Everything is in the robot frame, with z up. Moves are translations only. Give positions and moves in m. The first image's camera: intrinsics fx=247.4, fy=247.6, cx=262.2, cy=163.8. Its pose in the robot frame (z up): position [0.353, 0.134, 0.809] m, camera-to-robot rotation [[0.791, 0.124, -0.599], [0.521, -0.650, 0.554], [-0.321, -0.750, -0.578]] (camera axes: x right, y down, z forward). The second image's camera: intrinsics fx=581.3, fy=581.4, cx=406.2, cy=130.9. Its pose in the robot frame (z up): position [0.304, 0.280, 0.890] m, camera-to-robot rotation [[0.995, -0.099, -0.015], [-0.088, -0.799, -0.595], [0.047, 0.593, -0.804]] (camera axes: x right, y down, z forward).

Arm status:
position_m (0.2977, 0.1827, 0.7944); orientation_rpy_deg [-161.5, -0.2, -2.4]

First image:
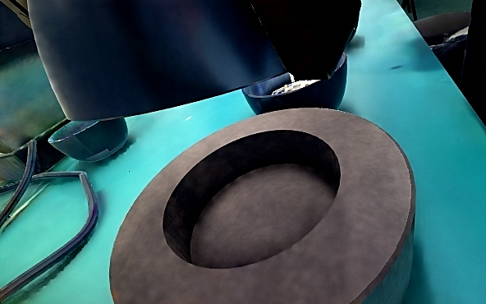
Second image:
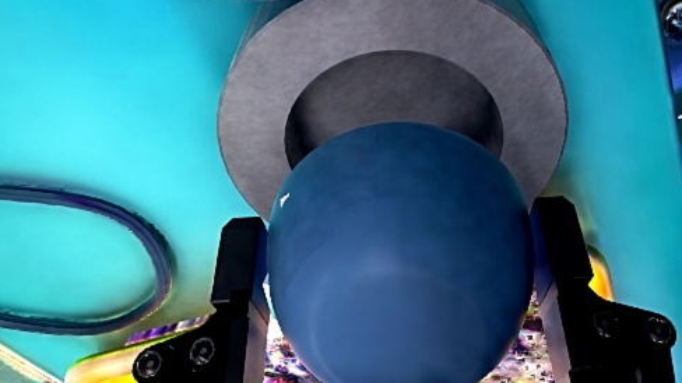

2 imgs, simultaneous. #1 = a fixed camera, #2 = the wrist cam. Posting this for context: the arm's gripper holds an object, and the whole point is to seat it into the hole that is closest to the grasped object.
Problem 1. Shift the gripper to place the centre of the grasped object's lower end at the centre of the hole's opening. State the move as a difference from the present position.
(-0.0002, -0.0012, -0.0375)
